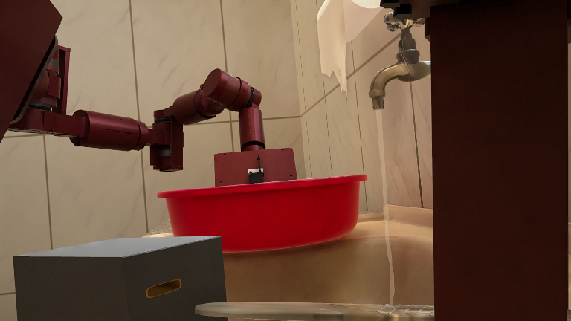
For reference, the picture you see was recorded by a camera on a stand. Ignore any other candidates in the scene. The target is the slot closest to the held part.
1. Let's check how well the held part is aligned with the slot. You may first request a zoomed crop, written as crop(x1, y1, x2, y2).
crop(90, 31, 380, 321)
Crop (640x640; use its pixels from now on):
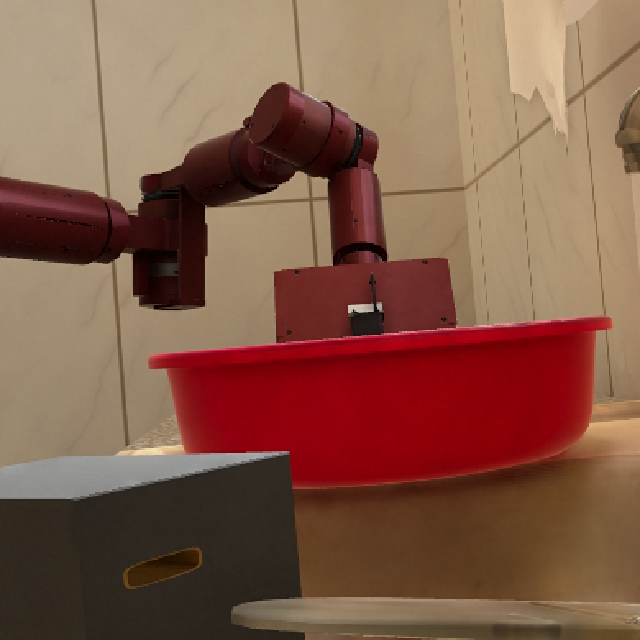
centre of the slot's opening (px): x=164, y=567
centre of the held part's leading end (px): x=236, y=611
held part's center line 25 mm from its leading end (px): x=401, y=616
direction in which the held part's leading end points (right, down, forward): [-0.87, 0.11, 0.49]
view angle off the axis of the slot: 44°
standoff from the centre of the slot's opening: 15.4 mm
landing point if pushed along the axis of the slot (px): x=151, y=604
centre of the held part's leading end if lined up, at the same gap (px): x=248, y=571
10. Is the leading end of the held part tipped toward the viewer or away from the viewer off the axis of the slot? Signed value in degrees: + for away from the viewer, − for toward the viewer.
-3
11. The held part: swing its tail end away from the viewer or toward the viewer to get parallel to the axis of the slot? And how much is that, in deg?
3° toward
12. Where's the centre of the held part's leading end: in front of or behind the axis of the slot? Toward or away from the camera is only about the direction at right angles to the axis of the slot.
in front
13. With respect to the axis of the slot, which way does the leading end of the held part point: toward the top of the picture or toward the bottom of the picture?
down
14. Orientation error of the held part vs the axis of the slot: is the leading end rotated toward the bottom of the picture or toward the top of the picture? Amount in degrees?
2° down
